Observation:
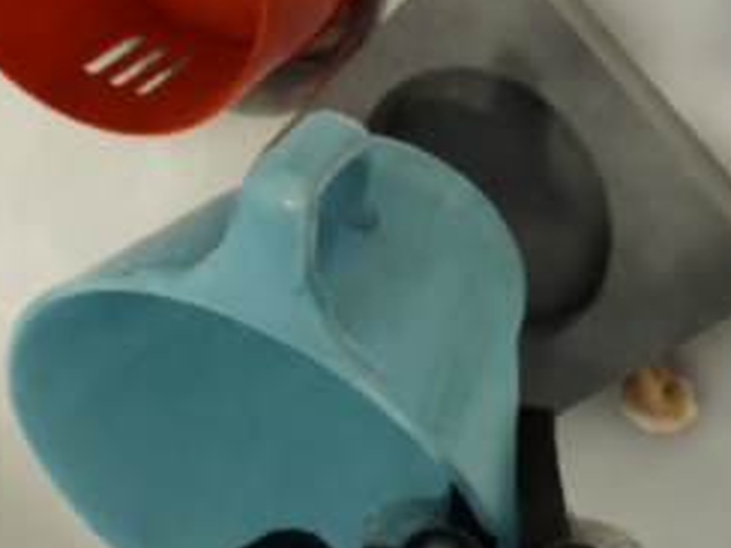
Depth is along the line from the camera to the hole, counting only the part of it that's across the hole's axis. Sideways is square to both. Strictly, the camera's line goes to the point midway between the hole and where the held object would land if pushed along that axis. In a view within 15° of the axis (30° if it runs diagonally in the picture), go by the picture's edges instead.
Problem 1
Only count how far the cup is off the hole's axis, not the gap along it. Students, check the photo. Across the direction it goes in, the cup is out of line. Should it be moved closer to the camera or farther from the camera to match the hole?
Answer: Closer

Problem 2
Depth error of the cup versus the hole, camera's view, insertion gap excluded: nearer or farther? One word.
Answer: farther

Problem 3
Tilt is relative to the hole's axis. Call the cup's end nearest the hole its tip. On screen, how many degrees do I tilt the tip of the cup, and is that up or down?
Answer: 19°, down
